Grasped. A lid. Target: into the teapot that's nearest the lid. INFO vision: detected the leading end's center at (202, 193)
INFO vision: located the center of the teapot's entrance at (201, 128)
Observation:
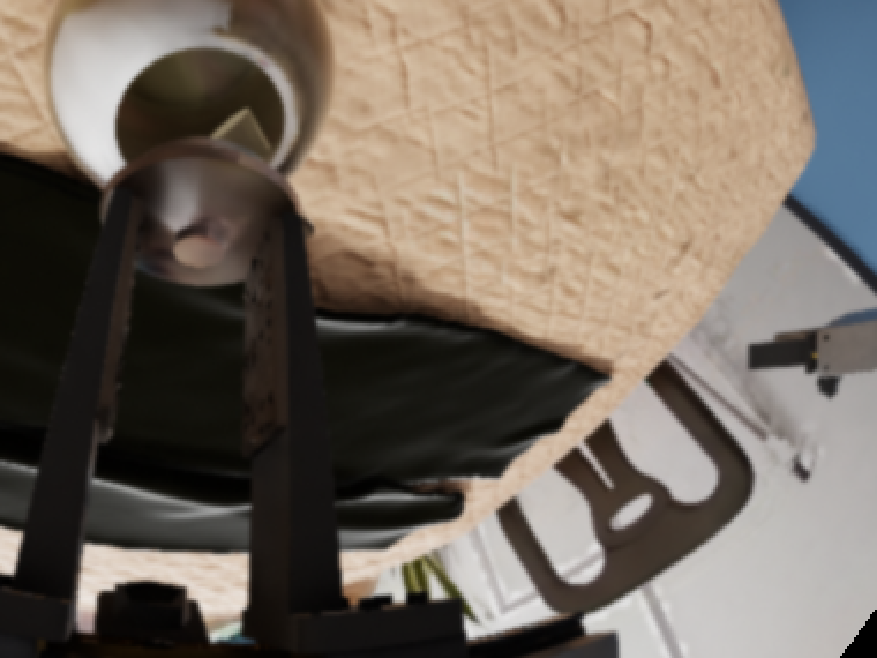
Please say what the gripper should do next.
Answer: Swing the lid's rear end 10 deg to the right and 11 deg nearer to the camera, pivoting on its leading end. Move the lid 2.4 mm to the right and 14.6 mm nearer to the camera. Then slide it straight in.
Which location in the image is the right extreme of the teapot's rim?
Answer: (285, 113)
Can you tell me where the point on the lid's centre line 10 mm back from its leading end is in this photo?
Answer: (200, 225)
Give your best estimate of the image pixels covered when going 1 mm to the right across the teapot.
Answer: 4.4
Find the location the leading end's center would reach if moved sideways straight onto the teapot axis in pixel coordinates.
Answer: (202, 138)
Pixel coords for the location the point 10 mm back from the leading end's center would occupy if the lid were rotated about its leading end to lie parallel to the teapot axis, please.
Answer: (206, 218)
